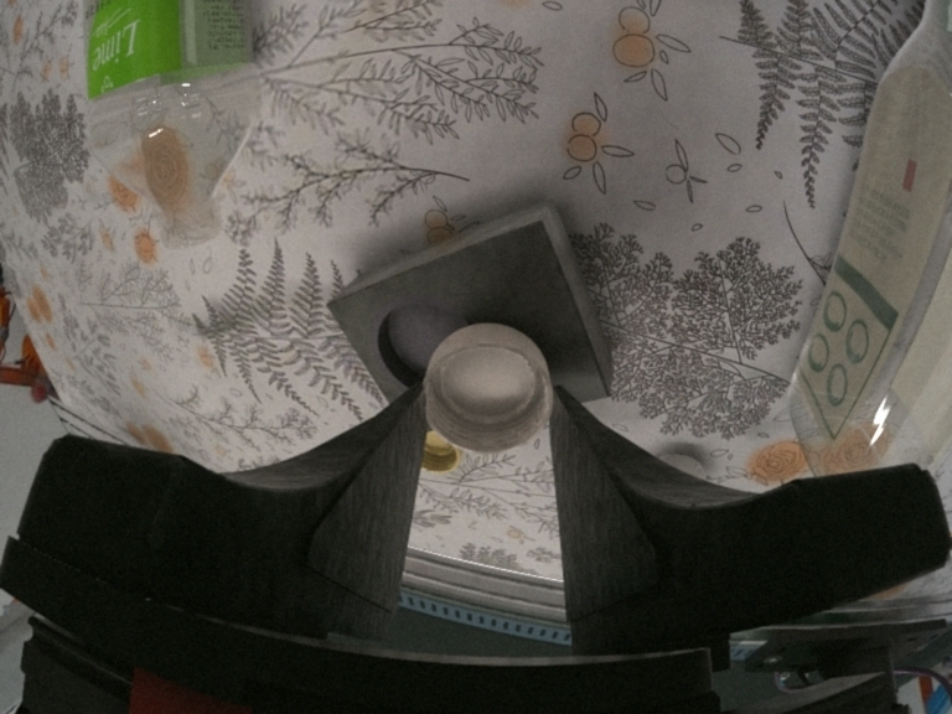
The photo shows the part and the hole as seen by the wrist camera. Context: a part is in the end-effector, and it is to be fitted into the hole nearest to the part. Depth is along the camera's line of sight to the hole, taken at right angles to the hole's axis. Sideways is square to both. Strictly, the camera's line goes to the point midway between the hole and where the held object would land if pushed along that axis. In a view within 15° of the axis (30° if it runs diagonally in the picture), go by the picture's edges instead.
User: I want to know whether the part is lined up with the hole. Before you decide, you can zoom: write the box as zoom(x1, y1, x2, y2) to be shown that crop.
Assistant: zoom(270, 100, 730, 560)
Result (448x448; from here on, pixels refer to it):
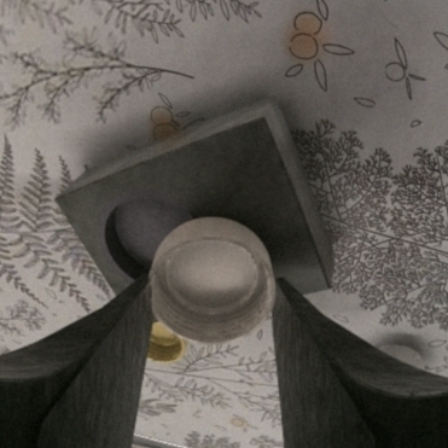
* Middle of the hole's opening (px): (154, 246)
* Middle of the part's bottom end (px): (212, 269)
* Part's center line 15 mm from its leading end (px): (211, 292)
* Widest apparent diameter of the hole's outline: 111 px
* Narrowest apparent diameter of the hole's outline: 85 px
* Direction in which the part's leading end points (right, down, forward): [0.04, -0.45, 0.89]
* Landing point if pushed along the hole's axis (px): (217, 256)
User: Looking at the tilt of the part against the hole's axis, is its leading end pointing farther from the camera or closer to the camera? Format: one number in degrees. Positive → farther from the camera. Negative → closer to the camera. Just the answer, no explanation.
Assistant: 12
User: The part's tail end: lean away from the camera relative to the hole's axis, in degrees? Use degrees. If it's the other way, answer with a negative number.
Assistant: -12
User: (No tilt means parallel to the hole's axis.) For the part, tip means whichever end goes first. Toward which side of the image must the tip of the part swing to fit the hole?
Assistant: Right
